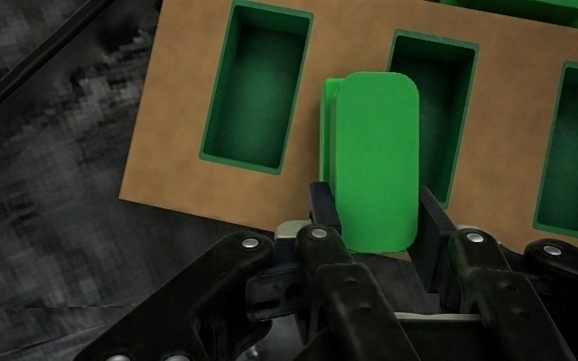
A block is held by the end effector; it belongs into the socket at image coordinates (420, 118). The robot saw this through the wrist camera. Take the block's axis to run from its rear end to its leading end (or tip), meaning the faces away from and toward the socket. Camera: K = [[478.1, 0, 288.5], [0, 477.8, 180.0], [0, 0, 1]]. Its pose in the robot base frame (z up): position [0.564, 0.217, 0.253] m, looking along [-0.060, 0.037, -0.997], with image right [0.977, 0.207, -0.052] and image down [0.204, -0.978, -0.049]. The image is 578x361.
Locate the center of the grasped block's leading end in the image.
(358, 168)
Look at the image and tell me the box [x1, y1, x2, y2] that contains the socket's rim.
[365, 34, 475, 203]
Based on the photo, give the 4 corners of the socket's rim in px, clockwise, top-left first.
(396, 34), (475, 49), (445, 203), (365, 187)
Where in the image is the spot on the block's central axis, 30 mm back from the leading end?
(373, 163)
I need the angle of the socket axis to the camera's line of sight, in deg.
16°
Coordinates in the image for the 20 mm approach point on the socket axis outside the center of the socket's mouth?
(433, 108)
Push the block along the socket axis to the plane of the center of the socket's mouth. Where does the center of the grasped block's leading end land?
(357, 168)
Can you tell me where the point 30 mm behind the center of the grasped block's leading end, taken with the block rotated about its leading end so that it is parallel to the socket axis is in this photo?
(367, 161)
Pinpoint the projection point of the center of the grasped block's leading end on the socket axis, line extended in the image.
(423, 116)
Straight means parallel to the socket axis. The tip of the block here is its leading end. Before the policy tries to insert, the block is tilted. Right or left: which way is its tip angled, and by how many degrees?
Left, 4 degrees
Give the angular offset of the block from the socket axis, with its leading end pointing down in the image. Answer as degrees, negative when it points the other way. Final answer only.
-1
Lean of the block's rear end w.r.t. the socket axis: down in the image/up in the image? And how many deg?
down, 1°
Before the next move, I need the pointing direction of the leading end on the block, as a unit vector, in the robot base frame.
[-0.08, 0.01, -1.00]
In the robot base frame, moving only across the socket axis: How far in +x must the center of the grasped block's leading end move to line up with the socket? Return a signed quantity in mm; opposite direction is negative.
20.8
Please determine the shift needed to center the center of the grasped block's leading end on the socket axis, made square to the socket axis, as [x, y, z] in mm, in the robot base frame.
[20.8, 25.2, 0.0]
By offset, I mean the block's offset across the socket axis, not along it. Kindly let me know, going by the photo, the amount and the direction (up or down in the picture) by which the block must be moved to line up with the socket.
Up, 20.4 mm
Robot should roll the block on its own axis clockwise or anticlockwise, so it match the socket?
clockwise
